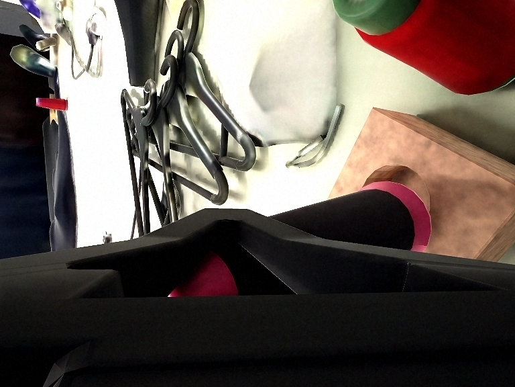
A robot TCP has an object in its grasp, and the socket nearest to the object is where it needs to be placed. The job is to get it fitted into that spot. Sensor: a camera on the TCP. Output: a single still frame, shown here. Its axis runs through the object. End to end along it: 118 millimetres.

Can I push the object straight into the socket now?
Not yet. Swing the object's rear end 7 degrees toward the top of the picture and 7 degrees further from the camera, pivoting on its leading end. Move the object 10 mm toward the top of the picture and 9 mm further from the camera. Then slide it straight in.
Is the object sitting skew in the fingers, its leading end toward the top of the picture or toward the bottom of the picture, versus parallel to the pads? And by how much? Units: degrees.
down, 2 degrees
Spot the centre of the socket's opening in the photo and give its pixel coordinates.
(391, 203)
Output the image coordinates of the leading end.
(387, 223)
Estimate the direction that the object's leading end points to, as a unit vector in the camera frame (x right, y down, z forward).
[0.72, -0.14, 0.68]
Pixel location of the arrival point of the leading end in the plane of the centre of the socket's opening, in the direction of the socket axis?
(410, 219)
